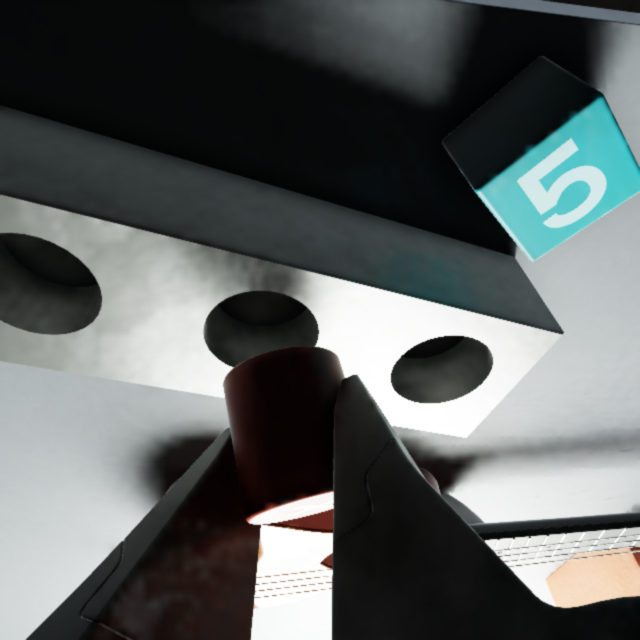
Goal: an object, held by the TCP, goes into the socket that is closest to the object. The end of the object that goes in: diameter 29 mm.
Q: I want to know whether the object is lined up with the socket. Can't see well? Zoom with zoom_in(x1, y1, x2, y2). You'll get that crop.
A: zoom_in(140, 180, 520, 560)
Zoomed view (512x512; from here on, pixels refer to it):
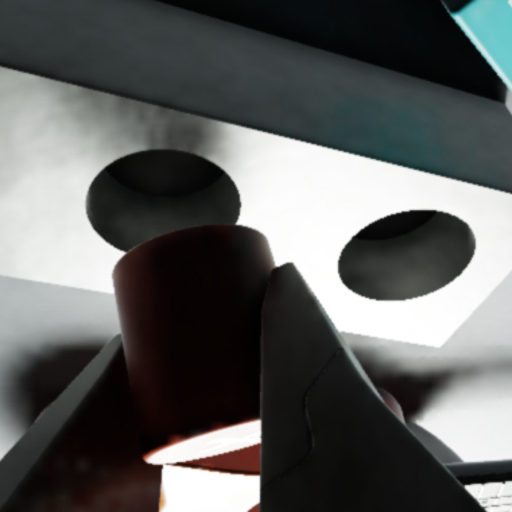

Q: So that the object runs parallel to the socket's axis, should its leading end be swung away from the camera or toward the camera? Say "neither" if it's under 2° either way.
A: Away

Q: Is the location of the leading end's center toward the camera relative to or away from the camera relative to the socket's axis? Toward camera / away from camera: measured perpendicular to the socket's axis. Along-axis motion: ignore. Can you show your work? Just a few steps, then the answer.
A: Leading end at [191, 258], socket at [164, 208]
Gap along the axis ≈ 11.2 mm
Pushed straight in, it lands at [190, 215]
Its miss has a component of 6.3 px away from the camera
Scale that way ≈ 3.71 px/mm
Offset = 6.3 / 3.71 = 1.7 mm
Answer: Away

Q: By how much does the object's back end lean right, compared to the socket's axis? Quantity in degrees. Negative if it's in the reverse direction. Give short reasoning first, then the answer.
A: Leading end at [191, 258]
30 mm back along its center line: [229, 427]
If it were straight, that would be at [192, 410]
The difference has a component of 39.8 px right
At about 6.49 px/mm, that's 39.8 / 6.49 = 6.1 mm
Its back end leans asin(6.1 / 30) = 12° that way, so its leading end points left
Answer: 12

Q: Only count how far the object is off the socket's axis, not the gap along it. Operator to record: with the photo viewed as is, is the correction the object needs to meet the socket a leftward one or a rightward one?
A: Leftward

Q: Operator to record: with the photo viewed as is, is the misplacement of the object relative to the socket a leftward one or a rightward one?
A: Rightward
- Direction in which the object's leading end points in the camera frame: [-0.24, -0.85, 0.46]
